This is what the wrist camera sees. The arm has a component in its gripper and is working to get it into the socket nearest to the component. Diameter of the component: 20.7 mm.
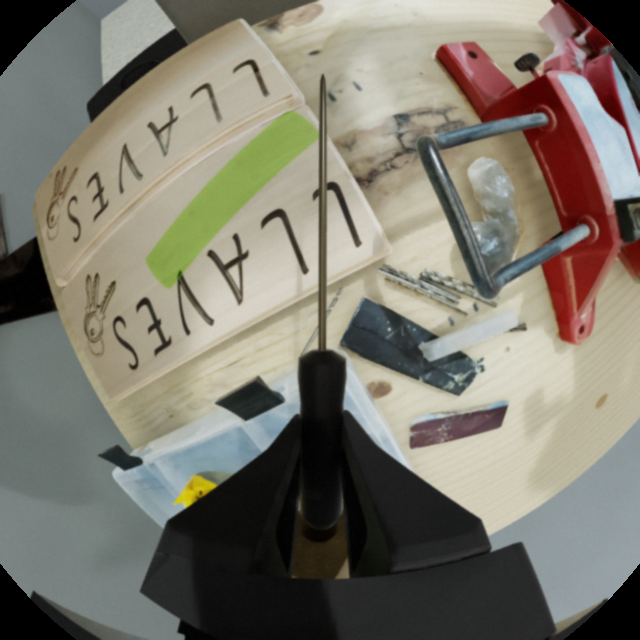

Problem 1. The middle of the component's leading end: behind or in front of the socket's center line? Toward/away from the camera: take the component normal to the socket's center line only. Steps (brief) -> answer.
Leading end at (321, 520), socket at (318, 527)
Gap along the axis ≈ 22.8 mm
Pushed straight in, it lands at (321, 542)
Its miss has a component of 14.8 px toward the viewer
Scale that way ≈ 1.33 px/mm
Offset = 14.8 / 1.33 = 11.1 mm
Answer: In front

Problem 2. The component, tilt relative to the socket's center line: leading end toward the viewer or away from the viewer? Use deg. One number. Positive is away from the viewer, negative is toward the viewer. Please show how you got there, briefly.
Leading end at (321, 520)
50 mm back along its center line: (321, 442)
If it were straight, that would be at (318, 448)
The difference has a component of 5.9 px away from the viewer
At about 1.46 px/mm, that's 5.9 / 1.46 = 4.0 mm
Its back end leans asin(4.0 / 50) = 5° that way, so its leading end points toward the viewer
Answer: -5

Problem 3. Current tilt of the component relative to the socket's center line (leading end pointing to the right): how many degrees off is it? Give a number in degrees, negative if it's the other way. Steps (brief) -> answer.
Leading end at (321, 520)
50 mm back along its center line: (321, 442)
If it were straight, that would be at (318, 448)
The difference has a component of 3.1 px to the right
At about 2.44 px/mm, that's 3.1 / 2.44 = 1.3 mm
Its back end leans asin(1.3 / 50) = 1° that way, so its leading end points to the left
Answer: -1

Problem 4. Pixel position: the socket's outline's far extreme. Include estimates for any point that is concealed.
(318, 513)

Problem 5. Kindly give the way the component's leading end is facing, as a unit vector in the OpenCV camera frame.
[0.00, 0.99, 0.13]

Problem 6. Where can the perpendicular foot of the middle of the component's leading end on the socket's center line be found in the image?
(317, 504)

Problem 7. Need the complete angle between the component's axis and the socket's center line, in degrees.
5°
